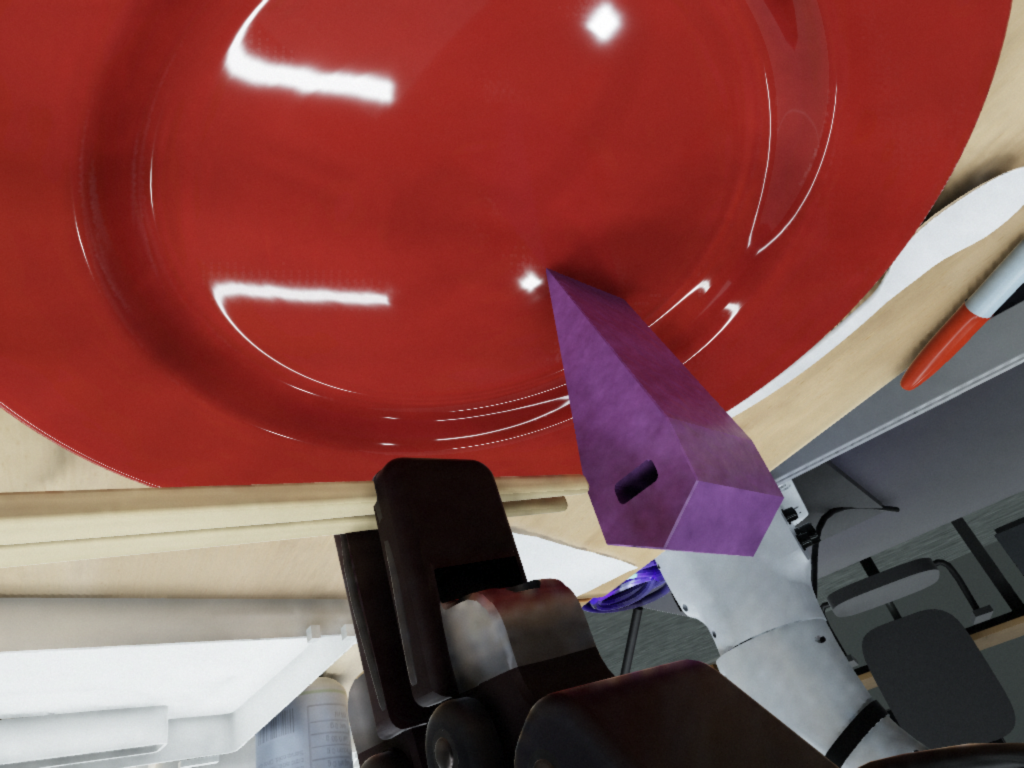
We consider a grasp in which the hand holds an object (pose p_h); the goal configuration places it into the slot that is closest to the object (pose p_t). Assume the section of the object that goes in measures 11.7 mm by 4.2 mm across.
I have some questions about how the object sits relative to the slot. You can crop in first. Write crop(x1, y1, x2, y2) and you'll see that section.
crop(490, 400, 700, 610)
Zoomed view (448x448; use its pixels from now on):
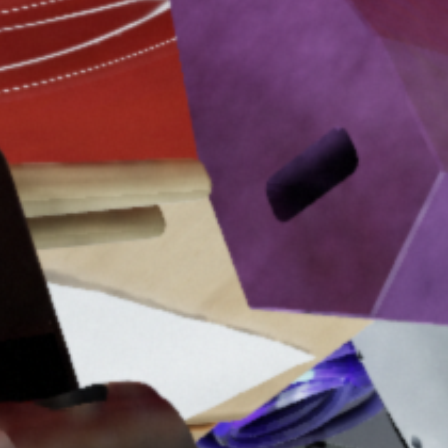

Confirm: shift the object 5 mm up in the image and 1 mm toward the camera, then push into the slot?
No. Tilt the object's rear end 8° up in the image and 3° away from the camera, pivoting on its leading end. Then make that move, and guide it straight in.
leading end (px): [175, 198]
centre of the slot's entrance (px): [310, 175]
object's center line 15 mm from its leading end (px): [67, 205]
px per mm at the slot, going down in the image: 9.1
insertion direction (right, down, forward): [0.77, 0.21, 0.60]
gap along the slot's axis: 19 mm
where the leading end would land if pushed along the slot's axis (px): [295, 216]
